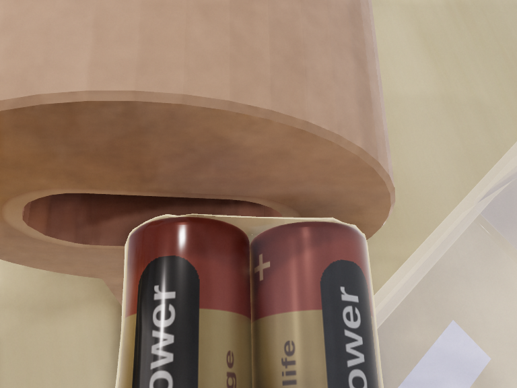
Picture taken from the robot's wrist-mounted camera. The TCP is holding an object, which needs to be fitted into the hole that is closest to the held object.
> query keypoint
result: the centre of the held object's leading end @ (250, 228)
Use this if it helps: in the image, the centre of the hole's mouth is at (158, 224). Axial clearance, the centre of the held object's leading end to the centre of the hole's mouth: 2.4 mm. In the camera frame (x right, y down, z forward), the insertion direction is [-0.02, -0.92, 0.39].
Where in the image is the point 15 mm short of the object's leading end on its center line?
(253, 356)
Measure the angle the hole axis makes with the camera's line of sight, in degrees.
70°
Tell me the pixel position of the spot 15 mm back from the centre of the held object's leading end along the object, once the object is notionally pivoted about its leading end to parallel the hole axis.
(252, 357)
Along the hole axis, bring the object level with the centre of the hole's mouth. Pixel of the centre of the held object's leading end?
(250, 209)
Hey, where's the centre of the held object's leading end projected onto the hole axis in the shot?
(157, 242)
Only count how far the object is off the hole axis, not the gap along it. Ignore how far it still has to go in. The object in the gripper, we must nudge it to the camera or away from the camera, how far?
Away from the camera, 5.8 mm.
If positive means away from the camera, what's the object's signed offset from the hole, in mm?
-5.8 mm
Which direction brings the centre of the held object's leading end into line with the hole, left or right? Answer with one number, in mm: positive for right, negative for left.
-11.4
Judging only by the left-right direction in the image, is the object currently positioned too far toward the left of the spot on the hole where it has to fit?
No
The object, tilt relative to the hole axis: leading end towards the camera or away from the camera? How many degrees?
Away, 1°
